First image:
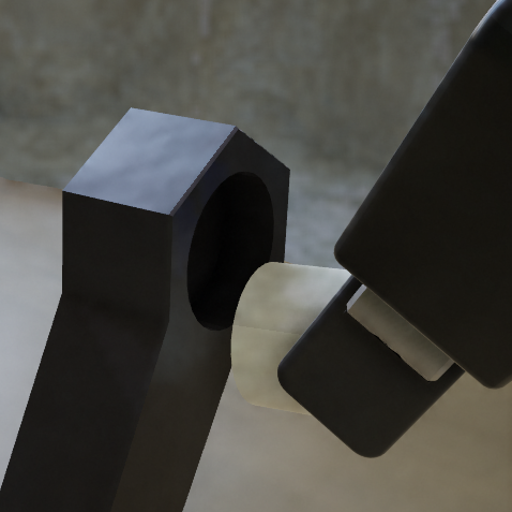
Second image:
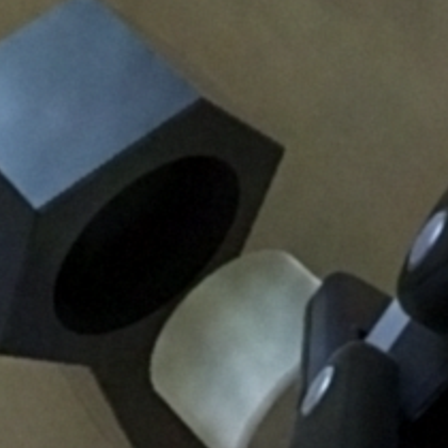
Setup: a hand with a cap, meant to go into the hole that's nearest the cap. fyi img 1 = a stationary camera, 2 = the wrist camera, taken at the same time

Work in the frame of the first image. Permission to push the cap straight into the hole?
No. Swing the cap's tail end 6.6 degrees down in the image, pivoting on its leading end. Shift the cap 13 mm up in the image and 2 mm closer to the camera. Then guide it straight in.
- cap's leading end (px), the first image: (266, 333)
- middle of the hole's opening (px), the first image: (232, 251)
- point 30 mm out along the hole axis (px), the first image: (383, 287)
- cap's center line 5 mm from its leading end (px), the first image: (291, 337)
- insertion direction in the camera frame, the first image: [-0.79, -0.22, 0.57]
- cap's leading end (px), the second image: (229, 327)
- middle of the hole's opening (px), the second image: (150, 248)
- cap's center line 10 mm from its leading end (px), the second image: (275, 373)
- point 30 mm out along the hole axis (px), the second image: (305, 407)
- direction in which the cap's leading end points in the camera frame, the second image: [-0.64, -0.59, 0.48]
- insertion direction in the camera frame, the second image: [-0.66, -0.65, 0.38]
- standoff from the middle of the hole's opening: 10 mm
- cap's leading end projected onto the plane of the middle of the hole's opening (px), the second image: (184, 281)
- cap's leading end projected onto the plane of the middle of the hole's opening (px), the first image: (220, 320)

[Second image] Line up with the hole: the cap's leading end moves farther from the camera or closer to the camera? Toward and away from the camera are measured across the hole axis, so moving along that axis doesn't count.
closer
